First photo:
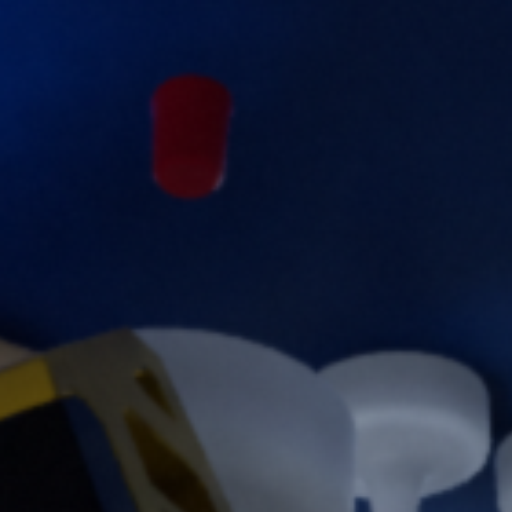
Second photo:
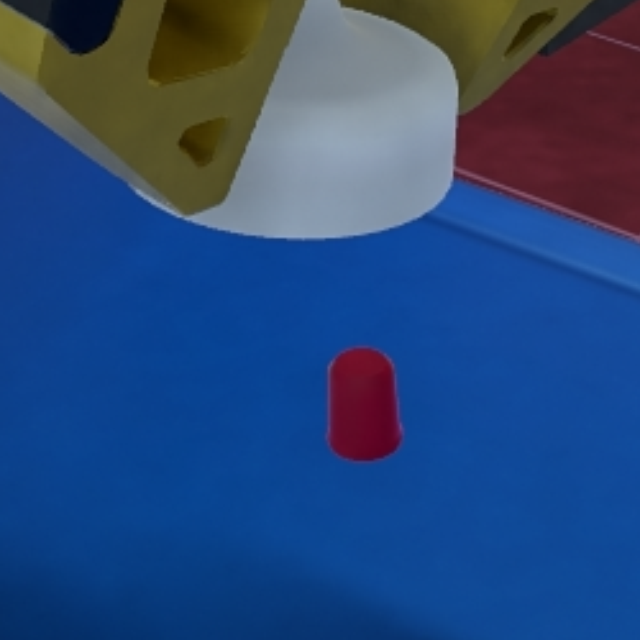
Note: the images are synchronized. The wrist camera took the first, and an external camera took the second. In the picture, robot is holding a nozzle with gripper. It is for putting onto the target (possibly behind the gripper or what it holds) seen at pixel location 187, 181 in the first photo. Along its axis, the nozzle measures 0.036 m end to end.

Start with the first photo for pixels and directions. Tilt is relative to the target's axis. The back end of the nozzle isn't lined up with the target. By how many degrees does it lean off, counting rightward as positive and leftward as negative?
-3°
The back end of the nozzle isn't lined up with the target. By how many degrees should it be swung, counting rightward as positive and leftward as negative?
+3°
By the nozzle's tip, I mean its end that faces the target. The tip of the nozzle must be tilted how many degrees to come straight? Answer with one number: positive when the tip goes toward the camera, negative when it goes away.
+5°
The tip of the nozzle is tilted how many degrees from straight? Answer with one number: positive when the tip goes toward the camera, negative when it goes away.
-5°
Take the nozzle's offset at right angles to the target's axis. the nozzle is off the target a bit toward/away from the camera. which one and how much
away, 6.2 mm
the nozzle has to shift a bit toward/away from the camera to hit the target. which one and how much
toward, 6.2 mm
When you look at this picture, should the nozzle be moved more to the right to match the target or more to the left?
left
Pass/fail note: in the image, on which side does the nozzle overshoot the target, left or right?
Right
